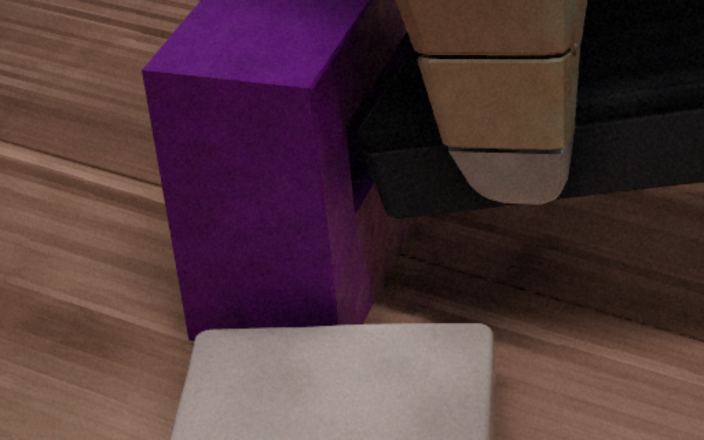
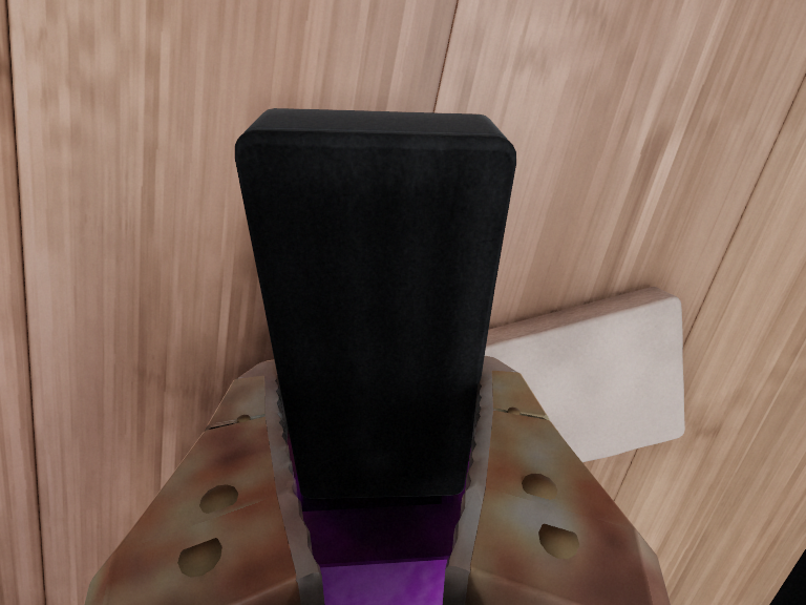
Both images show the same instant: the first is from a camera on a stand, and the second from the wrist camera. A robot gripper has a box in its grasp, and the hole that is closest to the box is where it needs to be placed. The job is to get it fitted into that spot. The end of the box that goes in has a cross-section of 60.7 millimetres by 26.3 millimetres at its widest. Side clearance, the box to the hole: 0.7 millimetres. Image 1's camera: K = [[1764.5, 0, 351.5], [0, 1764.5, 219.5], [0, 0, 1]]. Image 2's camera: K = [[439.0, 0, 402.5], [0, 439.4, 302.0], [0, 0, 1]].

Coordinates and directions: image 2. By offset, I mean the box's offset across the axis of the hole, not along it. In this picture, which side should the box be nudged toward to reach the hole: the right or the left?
It should be nudged toward the left.
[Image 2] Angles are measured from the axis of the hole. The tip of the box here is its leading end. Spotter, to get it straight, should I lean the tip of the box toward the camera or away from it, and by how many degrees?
Toward the camera, 16°
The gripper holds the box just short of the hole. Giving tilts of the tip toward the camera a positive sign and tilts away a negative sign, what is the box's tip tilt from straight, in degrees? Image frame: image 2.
-16°
